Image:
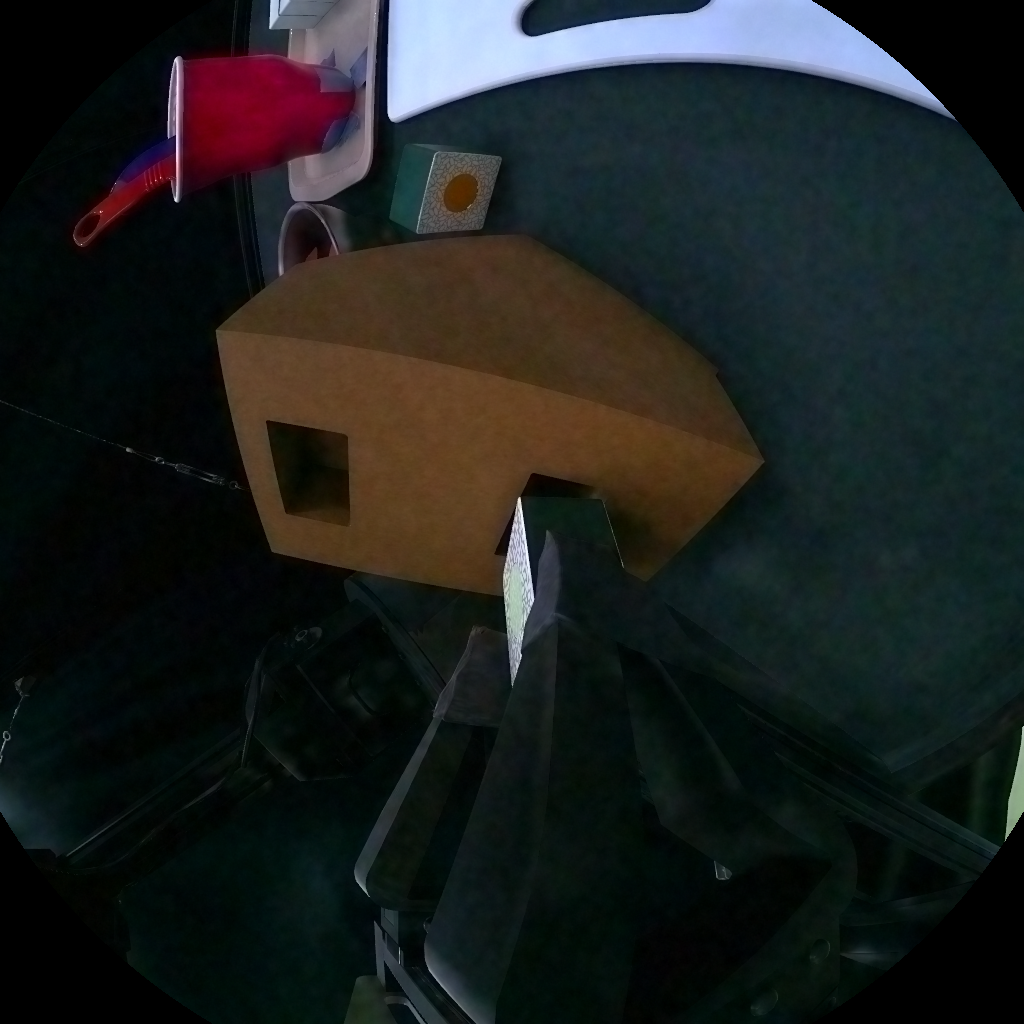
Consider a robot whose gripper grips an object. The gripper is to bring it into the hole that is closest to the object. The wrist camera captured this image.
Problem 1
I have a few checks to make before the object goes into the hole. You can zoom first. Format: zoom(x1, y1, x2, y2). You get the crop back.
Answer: zoom(470, 410, 710, 650)
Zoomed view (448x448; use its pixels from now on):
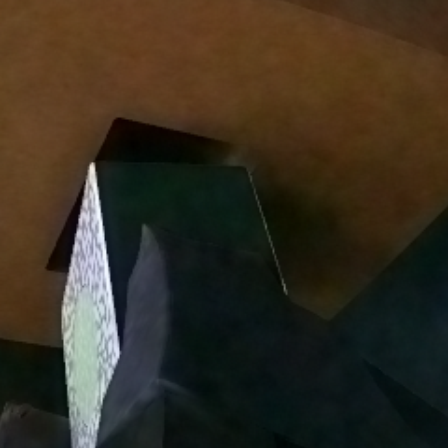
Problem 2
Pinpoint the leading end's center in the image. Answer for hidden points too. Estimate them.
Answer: [144, 243]
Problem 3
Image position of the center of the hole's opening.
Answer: [145, 216]
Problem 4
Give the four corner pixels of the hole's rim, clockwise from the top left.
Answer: [114, 116], [267, 151], [167, 290], [43, 269]
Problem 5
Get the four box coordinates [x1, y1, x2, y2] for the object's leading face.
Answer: [59, 154, 247, 311]
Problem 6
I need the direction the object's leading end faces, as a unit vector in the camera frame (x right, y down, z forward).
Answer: [-0.08, -0.75, 0.66]
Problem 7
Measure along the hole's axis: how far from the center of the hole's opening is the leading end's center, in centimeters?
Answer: 0.50 cm
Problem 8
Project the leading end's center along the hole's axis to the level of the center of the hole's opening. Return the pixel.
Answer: [143, 216]
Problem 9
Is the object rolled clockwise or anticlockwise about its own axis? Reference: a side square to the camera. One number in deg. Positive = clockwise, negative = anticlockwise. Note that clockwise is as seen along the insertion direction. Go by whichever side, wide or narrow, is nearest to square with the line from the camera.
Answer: 17
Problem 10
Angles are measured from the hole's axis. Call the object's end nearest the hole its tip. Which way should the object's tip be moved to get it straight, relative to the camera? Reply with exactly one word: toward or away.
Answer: toward
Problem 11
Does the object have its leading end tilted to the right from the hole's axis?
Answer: no
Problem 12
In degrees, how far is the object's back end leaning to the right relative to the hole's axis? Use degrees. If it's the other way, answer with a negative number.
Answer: 6
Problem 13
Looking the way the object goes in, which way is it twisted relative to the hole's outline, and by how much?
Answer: Counterclockwise, 9°
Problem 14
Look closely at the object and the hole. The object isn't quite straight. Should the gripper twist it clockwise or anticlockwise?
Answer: clockwise
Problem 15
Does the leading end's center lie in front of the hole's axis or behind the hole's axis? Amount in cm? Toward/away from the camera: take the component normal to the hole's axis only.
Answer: in front, 0.01 cm
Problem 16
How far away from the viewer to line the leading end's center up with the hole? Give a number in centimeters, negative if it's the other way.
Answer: 0.01
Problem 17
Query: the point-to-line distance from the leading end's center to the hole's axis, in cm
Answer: 0.02 cm
